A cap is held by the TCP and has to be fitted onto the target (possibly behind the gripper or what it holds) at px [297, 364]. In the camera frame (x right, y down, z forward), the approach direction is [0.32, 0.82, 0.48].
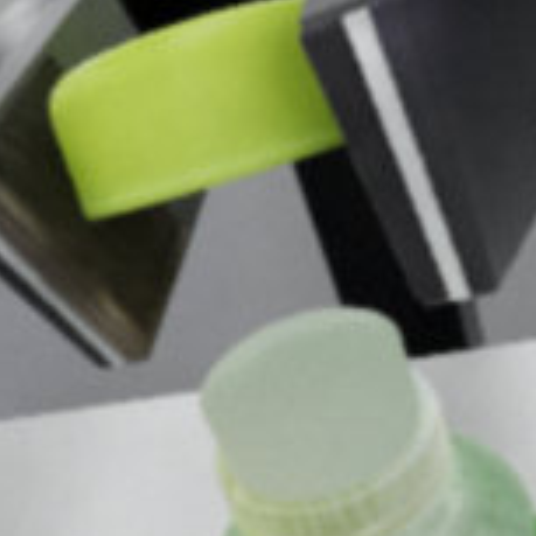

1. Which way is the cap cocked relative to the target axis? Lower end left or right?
Left

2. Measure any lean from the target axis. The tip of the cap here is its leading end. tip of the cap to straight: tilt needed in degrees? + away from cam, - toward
+11.8°

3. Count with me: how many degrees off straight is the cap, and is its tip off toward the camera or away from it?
11.8 degrees, toward the camera.

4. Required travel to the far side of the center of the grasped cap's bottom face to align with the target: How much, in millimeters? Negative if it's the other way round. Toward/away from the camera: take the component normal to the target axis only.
4.4

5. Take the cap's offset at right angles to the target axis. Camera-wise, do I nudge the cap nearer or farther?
farther

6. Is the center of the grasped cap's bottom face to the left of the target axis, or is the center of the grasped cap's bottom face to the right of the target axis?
Right

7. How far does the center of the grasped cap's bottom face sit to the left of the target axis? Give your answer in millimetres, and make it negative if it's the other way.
-2.0

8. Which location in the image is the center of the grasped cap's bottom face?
(241, 170)

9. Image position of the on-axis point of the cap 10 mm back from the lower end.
(208, 65)

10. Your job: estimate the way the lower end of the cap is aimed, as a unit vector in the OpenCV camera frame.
[0.28, 0.92, 0.29]

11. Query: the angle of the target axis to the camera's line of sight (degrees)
58.8

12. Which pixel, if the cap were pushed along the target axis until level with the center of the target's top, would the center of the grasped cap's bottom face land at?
(320, 376)

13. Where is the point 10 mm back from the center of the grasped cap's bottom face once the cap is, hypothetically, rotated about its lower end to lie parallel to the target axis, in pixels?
(201, 67)
